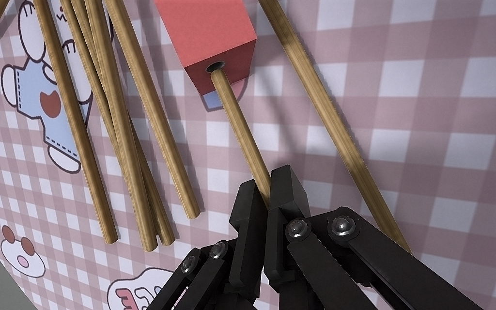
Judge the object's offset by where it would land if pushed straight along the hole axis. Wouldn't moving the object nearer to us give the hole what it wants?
Yes
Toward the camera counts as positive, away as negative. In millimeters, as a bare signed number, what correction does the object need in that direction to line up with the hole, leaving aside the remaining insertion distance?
3.3
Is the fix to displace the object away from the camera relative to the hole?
No
